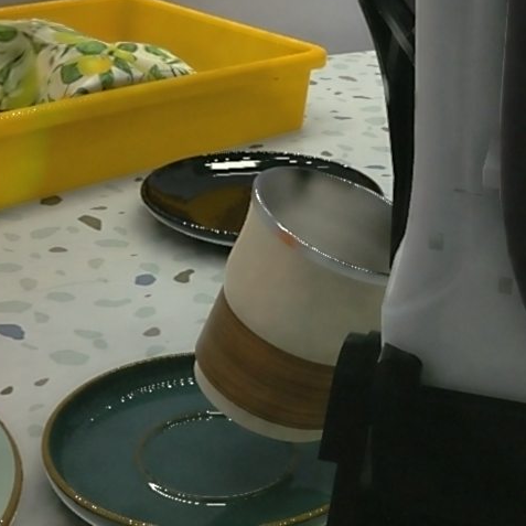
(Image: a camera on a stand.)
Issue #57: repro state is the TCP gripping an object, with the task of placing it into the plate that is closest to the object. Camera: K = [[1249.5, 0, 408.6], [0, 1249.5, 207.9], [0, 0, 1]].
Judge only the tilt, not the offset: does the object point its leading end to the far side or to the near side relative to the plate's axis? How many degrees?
far side, 4°
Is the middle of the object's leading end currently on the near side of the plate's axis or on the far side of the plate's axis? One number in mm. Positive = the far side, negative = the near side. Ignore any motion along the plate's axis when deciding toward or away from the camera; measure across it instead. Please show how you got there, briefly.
Leading end at (268, 392), plate at (218, 430)
Gap along the axis ≈ 22.4 mm
Pushed straight in, it lands at (266, 439)
Its miss has a component of 8.7 px to the near side
Scale that way ≈ 1.29 px/mm
Offset = 8.7 / 1.29 = 6.7 mm
Final answer: -6.7
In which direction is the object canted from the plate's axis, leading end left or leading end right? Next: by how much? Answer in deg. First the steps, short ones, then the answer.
Leading end at (268, 392)
50 mm back along its center line: (315, 291)
If it were straight, that would be at (273, 279)
The difference has a component of 42.6 px right
At about 2.57 px/mm, that's 42.6 / 2.57 = 16.6 mm
Its rear end leans asin(16.6 / 50) = 19° that way, so its leading end points left
Final answer: left, 19°
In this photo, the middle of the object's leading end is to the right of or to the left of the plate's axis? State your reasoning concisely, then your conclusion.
Leading end at (268, 392), plate at (218, 430)
Gap along the axis ≈ 22.4 mm
Pushed straight in, it lands at (266, 439)
Its miss has a component of 48.7 px right
Scale that way ≈ 2.44 px/mm
Offset = 48.7 / 2.44 = 20.0 mm
Final answer: right
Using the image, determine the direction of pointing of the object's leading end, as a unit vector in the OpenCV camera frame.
[-0.41, 0.84, 0.36]
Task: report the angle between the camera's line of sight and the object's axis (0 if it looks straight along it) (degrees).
59°
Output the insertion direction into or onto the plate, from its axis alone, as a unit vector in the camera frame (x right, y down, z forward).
[-0.08, 0.93, 0.36]
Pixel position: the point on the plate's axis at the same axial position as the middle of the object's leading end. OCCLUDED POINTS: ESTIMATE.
(219, 383)
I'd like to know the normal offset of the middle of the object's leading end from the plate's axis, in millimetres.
21.1 mm
